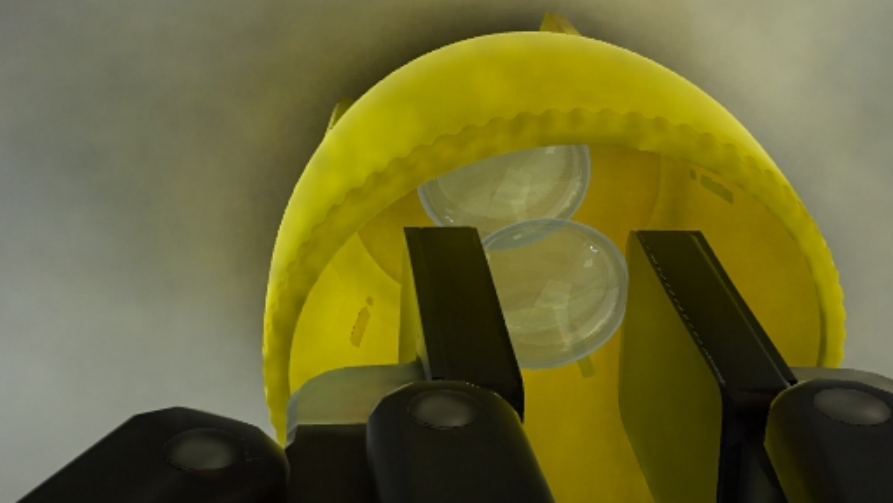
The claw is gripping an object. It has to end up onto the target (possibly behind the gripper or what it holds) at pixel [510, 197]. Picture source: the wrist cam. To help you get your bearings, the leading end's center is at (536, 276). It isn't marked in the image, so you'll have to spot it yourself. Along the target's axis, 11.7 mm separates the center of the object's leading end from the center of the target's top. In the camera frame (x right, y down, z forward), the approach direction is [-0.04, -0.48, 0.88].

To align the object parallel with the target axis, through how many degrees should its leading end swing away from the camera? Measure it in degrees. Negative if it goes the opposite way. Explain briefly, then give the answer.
If it were straight, the object would be seen about 38° from end-on
It's seen about 47° from end-on
Its back end leans 47 - 38 = 9° farther from the camera, so its leading end points closer to the camera
=> 9
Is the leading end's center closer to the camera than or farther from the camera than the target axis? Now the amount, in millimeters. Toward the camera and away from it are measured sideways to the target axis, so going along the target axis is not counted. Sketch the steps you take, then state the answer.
Leading end at (536, 276), target at (510, 197)
Gap along the axis ≈ 11.7 mm
Pushed straight on, it lands at (519, 214)
Its miss has a component of 18.4 px farther from the camera
Scale that way ≈ 7.33 px/mm
Offset = 18.4 / 7.33 = 2.5 mm
=> 2.5 mm farther
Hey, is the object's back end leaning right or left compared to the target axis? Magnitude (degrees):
4 deg left
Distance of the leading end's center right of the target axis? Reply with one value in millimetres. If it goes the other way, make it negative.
0.4
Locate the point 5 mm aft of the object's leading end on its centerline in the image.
(543, 311)
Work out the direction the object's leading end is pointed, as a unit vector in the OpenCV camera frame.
[-0.02, -0.62, 0.79]
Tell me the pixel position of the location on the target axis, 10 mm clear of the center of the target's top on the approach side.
(524, 250)
